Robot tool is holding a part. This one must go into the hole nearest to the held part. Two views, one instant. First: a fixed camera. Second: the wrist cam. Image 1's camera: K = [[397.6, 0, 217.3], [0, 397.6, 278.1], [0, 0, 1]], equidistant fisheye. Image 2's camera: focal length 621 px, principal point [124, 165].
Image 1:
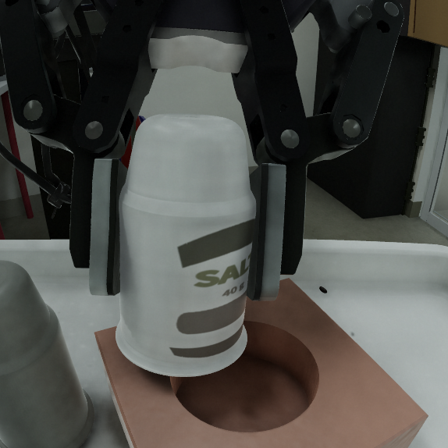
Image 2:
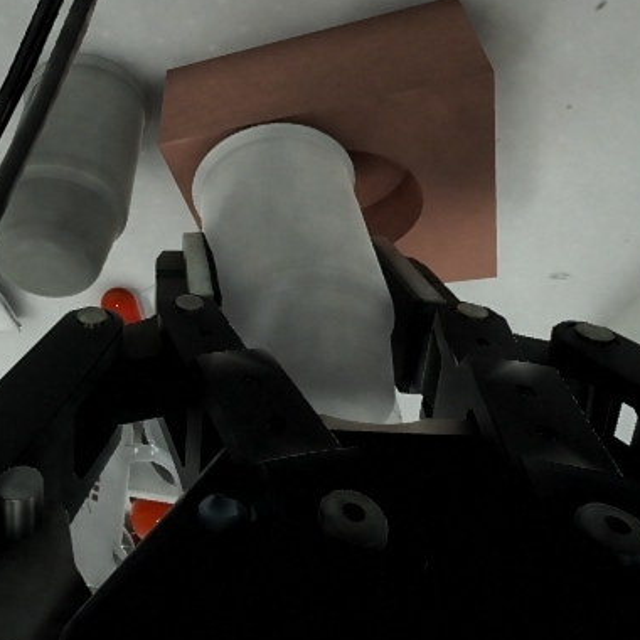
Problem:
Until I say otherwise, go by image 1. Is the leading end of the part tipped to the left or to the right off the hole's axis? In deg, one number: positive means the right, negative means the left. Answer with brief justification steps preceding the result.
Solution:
Leading end at [181, 337]
50 mm back along its center line: [187, 193]
If it were straight, that would be at [173, 201]
The difference has a component of 12.2 px to the right
At about 3.58 px/mm, that's 12.2 / 3.58 = 3.4 mm
Its tail end leans asin(3.4 / 50) = 4° that way, so its leading end points to the left
=> -4

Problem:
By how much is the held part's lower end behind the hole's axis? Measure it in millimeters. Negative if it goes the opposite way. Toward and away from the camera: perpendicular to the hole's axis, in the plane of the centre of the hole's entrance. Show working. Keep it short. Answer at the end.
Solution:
Image 1: leading end at [181, 337], hole at [245, 369]
Image 2: leading end at [271, 184], hole at [334, 209]
Let g be the gap along the axis, d the offset away from image 1's camera, and s the offset to the right in image 1
s ≈ -21.3 mm
In image 1 it looks 9.2 mm out along the axis: 0.67 g + 0.74 d + 0.09 s = 9.2
In image 2 it looks -9.0 mm out along the axis: 0.76 g - 0.61 d + 0.23 s = -9.0
Solving: g = 3.9 mm, d = 11.5 mm
=> 11.5

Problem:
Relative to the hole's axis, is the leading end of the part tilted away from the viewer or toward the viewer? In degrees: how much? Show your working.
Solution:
If it were straight, the part would be seen about 47° from end-on
It's seen about 54° from end-on
Its tail end leans 54 - 47 = 7° away from the viewer, so its leading end points toward the viewer
=> 7 degrees toward
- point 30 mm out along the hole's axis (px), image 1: [250, 297]
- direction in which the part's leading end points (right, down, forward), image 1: [-0.08, 0.88, 0.46]
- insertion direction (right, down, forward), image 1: [-0.01, 0.82, 0.57]
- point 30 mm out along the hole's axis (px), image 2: [346, 295]
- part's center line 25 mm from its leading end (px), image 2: [284, 248]
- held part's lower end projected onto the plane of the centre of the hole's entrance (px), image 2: [270, 175]
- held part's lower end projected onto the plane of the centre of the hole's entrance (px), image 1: [181, 345]

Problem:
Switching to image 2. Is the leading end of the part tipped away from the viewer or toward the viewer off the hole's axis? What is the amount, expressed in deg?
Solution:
6 degrees away

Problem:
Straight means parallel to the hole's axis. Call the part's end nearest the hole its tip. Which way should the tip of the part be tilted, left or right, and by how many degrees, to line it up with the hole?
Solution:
Right, 6 degrees

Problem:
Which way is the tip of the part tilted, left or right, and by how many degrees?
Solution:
Left, 6 degrees
